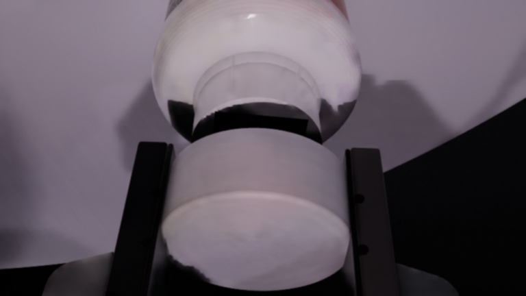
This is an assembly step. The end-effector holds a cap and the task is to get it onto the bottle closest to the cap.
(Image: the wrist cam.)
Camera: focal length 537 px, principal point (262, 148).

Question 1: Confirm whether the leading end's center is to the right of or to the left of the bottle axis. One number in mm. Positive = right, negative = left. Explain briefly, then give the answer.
Leading end at (258, 187), bottle at (256, 148)
Gap along the axis ≈ 12.1 mm
Pushed straight on, it lands at (258, 148)
Its miss has a component of 1.7 px right
Scale that way ≈ 4.25 px/mm
Offset = 1.7 / 4.25 = 0.4 mm
So: +0.4
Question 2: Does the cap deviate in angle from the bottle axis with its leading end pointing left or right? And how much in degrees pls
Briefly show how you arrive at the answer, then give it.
Leading end at (258, 187)
10 mm back along its center line: (256, 226)
If it were straight, that would be at (258, 224)
The difference has a component of 2.1 px left
At about 4.84 px/mm, that's 2.1 / 4.84 = 0.4 mm
Its tail end leans asin(0.4 / 10) = 2° that way, so its leading end points right
So: right, 2°
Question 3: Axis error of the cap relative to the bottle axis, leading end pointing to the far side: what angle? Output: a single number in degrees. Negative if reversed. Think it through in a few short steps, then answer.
If it were straight, the cap would be seen about 49° from end-on
It's seen about 55° from end-on
Its tail end leans 55 - 49 = 6° to the far side, so its leading end points to the near side
So: -6
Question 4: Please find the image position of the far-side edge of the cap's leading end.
(258, 233)
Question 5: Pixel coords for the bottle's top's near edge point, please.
(256, 96)
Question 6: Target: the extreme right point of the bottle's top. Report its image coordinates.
(322, 148)
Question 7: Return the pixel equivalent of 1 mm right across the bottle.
4.3
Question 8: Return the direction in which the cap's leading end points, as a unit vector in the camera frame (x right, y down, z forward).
[0.04, -0.77, 0.64]
